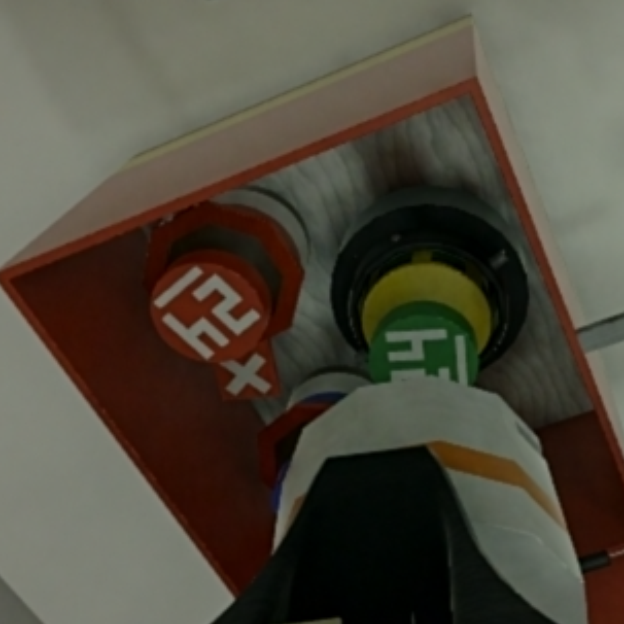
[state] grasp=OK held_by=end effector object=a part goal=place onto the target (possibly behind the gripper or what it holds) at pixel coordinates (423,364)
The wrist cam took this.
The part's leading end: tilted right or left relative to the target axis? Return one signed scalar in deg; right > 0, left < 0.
-5.5

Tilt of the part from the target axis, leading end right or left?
left

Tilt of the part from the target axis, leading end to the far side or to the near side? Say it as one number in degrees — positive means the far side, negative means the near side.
1.3

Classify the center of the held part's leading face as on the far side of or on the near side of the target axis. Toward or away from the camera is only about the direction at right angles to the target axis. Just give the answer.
far side

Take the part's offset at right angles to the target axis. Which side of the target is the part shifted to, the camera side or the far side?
The far side, 4 mm.

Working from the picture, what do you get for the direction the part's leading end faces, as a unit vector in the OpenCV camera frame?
[-0.12, -0.46, 0.88]

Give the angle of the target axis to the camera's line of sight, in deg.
30.9°

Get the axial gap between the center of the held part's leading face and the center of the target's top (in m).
0.052 m

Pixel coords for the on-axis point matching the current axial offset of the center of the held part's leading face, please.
(415,473)

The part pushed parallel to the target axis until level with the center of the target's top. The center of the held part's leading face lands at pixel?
(424,376)
